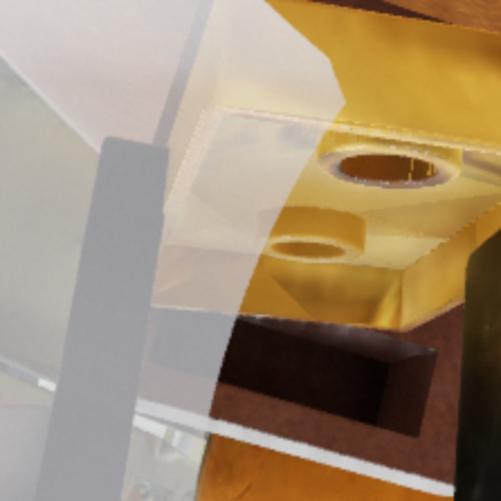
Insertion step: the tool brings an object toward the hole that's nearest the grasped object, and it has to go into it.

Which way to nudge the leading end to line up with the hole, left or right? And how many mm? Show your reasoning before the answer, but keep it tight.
Leading end at (274, 284), hole at (297, 355)
Gap along the axis ≈ 22.3 mm
Pushed straight in, it lands at (250, 302)
Its miss has a component of 48.7 px left
Scale that way ≈ 6.3 px/mm
Offset = 48.7 / 6.3 = 7.7 mm
=> right, 7.7 mm
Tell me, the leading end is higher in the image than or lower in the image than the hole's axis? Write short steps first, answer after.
Leading end at (274, 284), hole at (297, 355)
Gap along the axis ≈ 22.3 mm
Pushed straight in, it lands at (250, 302)
Its miss has a component of 51.8 px up in the image
Scale that way ≈ 6.51 px/mm
Offset = 51.8 / 6.51 = 8.0 mm
=> higher
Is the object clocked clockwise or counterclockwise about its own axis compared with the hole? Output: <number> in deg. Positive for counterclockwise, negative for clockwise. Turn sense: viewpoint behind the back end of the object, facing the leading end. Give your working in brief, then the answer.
Across its leading end, its midline runs from (131, 269) to (409, 298)
Matched to the hole, that would run from (137, 243) to (406, 323)
So it's rolled about 10° counterclockwise
=> 10
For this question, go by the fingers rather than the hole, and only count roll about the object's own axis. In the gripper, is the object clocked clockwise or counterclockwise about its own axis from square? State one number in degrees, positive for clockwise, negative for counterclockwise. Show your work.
Across its leading end, its midline runs from (131, 269) to (409, 298)
Square in the fingers, that would run from (132, 263) to (409, 304)
So it's rolled about 2° counterclockwise
=> -2
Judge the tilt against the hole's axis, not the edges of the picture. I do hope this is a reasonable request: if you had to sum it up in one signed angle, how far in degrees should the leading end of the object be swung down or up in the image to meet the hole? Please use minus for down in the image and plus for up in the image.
+3°
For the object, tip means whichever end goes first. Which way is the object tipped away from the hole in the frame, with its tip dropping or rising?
dropping
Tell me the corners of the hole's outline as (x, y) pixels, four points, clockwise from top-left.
(175, 272), (438, 350), (418, 438), (147, 361)
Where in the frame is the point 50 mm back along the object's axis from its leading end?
(355, 200)
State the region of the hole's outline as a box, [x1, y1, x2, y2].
[147, 272, 438, 438]
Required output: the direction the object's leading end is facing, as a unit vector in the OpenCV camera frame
[-0.25, 0.36, 0.90]
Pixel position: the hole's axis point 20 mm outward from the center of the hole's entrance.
(323, 345)
